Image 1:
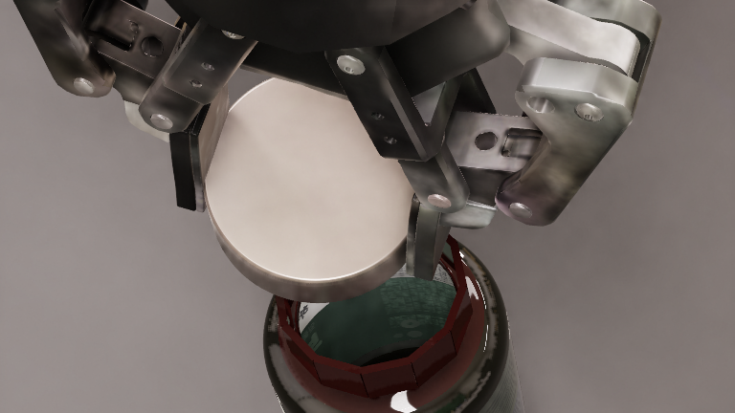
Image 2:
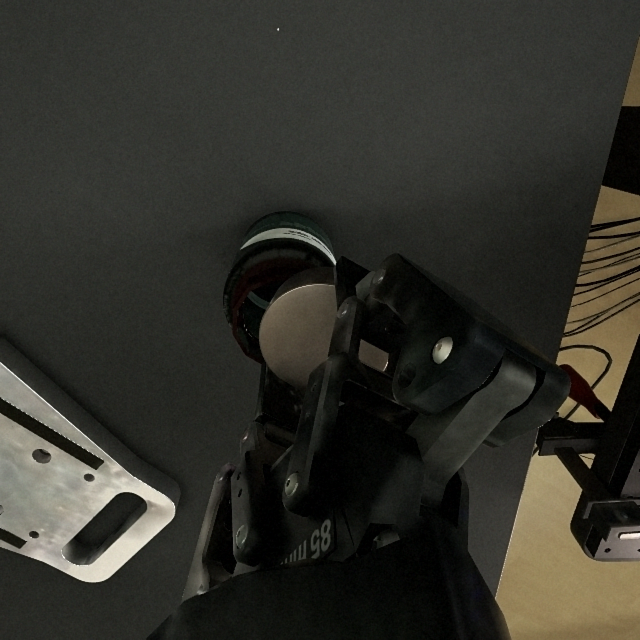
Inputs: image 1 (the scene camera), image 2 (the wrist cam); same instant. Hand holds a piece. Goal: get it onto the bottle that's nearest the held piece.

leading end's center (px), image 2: (329, 324)

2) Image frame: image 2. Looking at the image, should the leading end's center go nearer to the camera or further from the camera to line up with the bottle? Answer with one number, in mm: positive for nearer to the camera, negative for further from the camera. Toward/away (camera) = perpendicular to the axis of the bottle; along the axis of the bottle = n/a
-4.8

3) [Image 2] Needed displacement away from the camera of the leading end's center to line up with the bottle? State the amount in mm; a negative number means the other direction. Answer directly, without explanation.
4.8
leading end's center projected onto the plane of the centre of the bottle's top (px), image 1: (327, 221)
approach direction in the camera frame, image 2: [-0.05, -0.41, 0.91]
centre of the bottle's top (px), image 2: (283, 325)
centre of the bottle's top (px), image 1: (369, 284)
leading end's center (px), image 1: (319, 197)
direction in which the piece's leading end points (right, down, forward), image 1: [0.02, 0.32, 0.95]
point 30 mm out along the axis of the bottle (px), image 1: (352, 228)

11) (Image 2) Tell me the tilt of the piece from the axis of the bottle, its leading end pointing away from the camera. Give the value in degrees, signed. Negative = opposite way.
-3

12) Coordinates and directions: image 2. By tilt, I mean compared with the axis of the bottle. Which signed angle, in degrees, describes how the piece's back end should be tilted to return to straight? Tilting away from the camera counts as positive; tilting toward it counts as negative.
-3°
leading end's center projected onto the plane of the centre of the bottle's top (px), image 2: (327, 313)
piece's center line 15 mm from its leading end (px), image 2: (324, 341)
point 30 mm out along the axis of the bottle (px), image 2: (281, 355)

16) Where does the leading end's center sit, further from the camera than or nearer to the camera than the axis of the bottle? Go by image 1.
further

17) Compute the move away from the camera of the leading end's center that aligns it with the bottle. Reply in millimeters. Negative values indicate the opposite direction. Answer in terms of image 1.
-20.8

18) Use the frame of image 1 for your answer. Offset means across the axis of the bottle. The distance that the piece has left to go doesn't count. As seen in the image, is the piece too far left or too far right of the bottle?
Too far left

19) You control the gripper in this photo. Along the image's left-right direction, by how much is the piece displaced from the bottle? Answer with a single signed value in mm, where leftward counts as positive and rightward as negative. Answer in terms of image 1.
+5.3 mm

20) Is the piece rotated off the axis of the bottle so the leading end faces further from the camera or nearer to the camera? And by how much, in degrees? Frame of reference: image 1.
further, 11°
